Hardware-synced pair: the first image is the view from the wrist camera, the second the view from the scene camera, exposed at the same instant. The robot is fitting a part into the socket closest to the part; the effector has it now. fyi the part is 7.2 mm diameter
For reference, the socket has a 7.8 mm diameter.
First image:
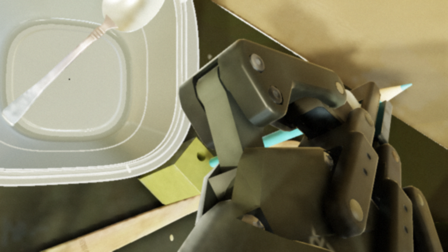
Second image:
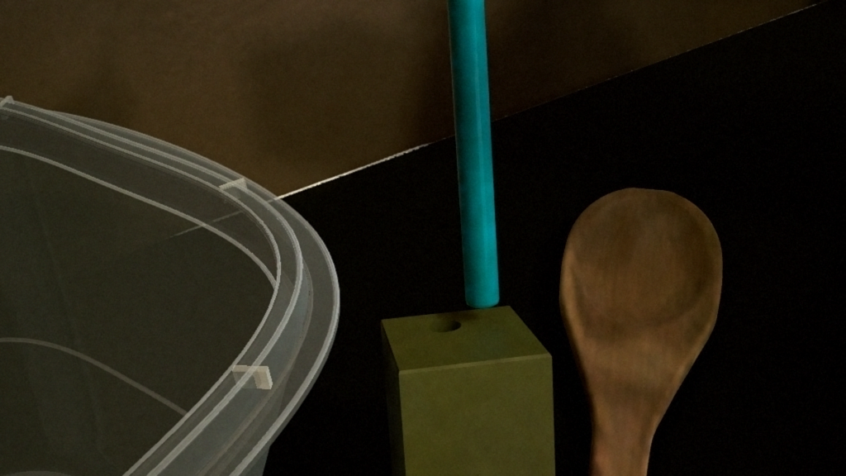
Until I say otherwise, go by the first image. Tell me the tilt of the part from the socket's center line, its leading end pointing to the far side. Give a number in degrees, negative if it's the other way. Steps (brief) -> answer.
Leading end at (212, 163)
50 mm back along its center line: (257, 145)
If it were straight, that would be at (258, 144)
The difference has a component of 1.2 px to the near side
At about 1.04 px/mm, that's 1.2 / 1.04 = 1.2 mm
Its rear end leans asin(1.2 / 50) = 1° that way, so its leading end points to the far side
So: 1
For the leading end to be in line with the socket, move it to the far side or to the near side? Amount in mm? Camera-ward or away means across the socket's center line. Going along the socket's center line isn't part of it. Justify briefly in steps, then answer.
The first image: leading end at (212, 163), socket at (201, 156)
The second image: leading end at (482, 304), socket at (443, 326)
Let g be the gap along the axis, d the offset away from the first image's camera, and s the offset downward in the first image
s ≈ 7.8 mm
In the first image it looks 5.6 mm out along the axis: 0.63 g + 0.78 d - 0.02 s = 5.6
In the second image it looks 4.1 mm out along the axis: 0.94 g + 0.32 d - 0.09 s = 4.1
Solving: g = 3.6 mm, d = 4.5 mm
So: near side, 4.5 mm
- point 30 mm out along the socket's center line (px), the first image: (226, 145)
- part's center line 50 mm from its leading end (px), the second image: (469, 68)
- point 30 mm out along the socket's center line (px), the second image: (434, 187)
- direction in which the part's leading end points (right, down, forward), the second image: [0.07, 0.96, 0.26]
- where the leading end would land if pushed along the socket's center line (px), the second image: (483, 320)
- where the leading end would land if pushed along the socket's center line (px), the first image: (209, 164)
